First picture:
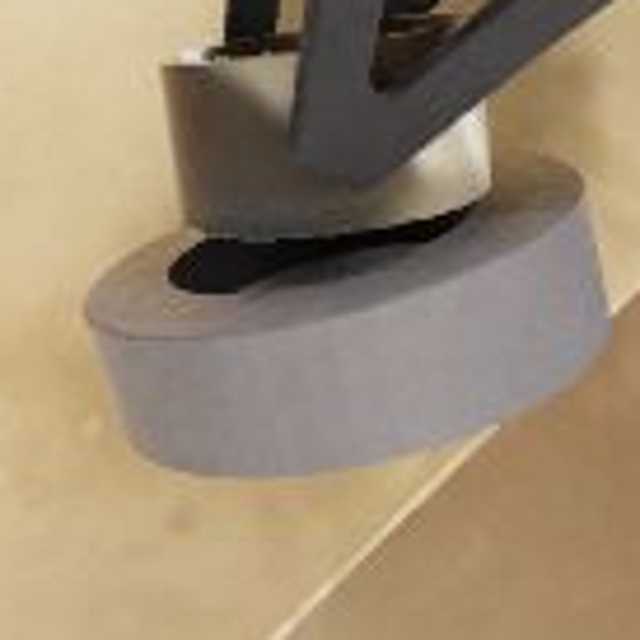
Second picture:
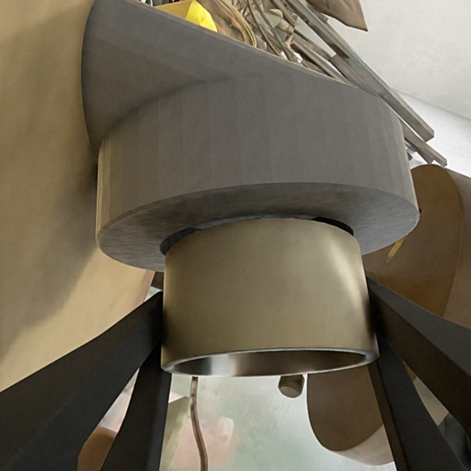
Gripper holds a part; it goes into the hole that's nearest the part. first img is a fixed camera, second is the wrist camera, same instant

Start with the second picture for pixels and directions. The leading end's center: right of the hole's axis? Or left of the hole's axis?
Right

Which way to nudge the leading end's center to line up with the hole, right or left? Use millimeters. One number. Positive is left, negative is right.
1.3

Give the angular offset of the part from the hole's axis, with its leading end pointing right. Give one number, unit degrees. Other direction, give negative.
0.6

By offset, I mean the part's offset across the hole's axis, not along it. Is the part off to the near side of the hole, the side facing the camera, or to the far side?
near

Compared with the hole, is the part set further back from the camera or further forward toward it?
Further forward

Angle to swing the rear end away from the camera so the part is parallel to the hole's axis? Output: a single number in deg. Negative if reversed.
8.7
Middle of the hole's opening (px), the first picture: (317, 233)
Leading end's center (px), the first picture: (330, 200)
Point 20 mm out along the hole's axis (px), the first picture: (290, 129)
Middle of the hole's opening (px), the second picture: (255, 246)
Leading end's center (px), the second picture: (261, 260)
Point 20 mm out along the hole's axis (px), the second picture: (261, 312)
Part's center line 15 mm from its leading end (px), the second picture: (264, 311)
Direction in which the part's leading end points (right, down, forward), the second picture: [-0.04, -0.91, 0.42]
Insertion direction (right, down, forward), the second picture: [-0.06, -0.96, 0.28]
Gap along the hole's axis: 5.4 mm
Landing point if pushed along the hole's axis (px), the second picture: (259, 242)
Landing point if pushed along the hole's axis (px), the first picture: (338, 228)
